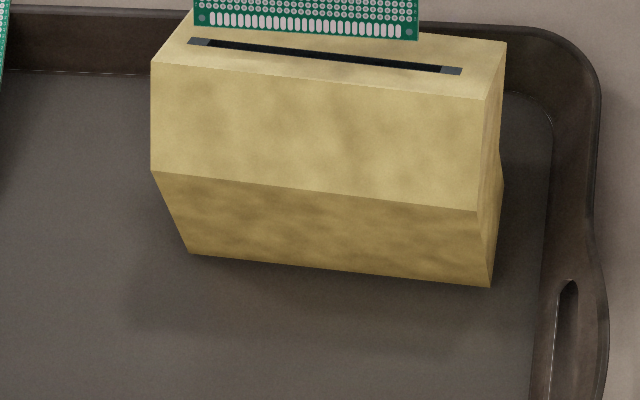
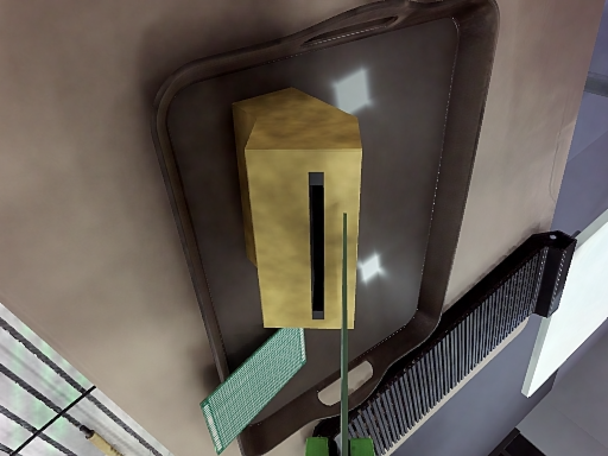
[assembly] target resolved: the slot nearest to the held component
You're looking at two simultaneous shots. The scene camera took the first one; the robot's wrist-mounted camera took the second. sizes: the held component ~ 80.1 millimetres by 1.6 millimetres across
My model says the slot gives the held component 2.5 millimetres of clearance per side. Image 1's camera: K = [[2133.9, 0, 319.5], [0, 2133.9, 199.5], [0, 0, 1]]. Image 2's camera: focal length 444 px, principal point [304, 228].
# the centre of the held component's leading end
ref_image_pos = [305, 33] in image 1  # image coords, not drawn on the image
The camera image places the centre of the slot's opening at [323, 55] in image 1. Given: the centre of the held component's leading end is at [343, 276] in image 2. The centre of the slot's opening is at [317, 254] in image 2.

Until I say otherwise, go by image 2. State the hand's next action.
Tilt the held component's tail end 2° nearer to the camera, pivoting on its leading end. Move the held component 1.42 cm to the left and 0.41 cm nearer to the camera. Then guide it straight in.
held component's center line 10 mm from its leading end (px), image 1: [304, 5]
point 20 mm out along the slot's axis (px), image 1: [325, 3]
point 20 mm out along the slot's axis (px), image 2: [316, 277]
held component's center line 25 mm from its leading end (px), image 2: [343, 311]
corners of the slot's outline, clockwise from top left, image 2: [309, 185], [322, 185], [323, 311], [312, 310]
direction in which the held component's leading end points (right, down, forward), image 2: [0.07, -0.59, 0.81]
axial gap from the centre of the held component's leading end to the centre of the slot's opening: 1.35 cm
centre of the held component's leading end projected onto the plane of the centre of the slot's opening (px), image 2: [343, 260]
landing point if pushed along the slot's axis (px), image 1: [303, 69]
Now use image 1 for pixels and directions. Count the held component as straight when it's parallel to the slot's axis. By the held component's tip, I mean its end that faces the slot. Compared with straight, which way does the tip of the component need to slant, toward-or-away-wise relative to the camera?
Away from the camera
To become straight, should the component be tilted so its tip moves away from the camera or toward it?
It should be tilted so its tip moves away from the camera.
